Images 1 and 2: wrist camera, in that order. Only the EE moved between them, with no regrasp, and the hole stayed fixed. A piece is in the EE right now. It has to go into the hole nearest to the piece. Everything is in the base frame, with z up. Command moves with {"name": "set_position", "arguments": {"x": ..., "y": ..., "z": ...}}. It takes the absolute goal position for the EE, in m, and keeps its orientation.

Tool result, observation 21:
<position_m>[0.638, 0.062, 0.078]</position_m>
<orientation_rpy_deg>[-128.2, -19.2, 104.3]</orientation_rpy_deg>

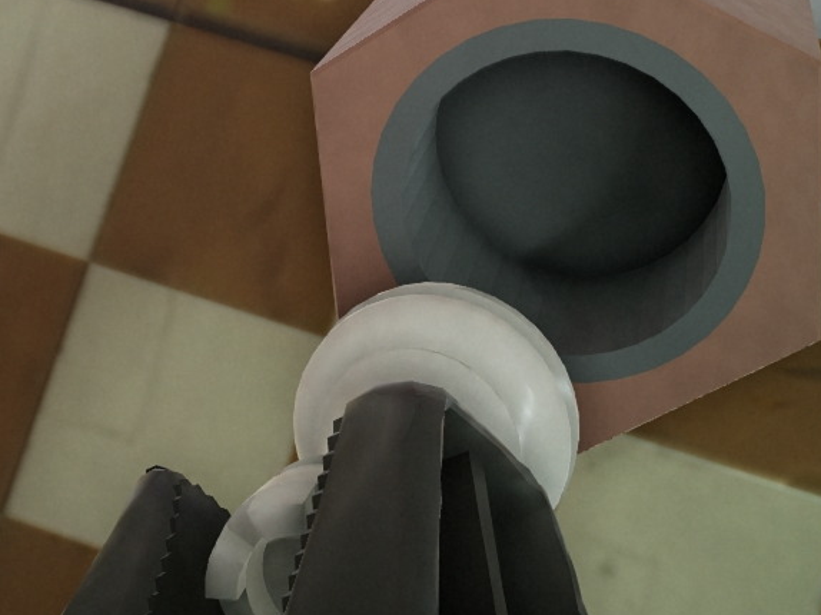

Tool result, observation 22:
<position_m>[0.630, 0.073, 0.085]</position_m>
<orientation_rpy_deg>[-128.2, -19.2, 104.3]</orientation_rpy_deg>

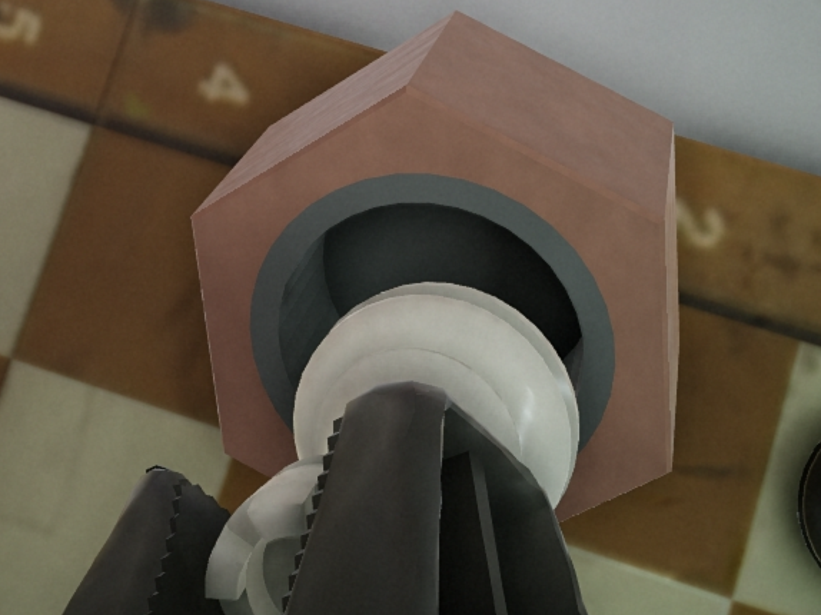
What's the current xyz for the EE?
[0.630, 0.073, 0.085]
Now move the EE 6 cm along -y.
{"name": "set_position", "arguments": {"x": 0.630, "y": 0.013, "z": 0.085}}
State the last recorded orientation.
[-128.2, -19.2, 104.3]
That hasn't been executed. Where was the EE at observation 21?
[0.638, 0.062, 0.078]
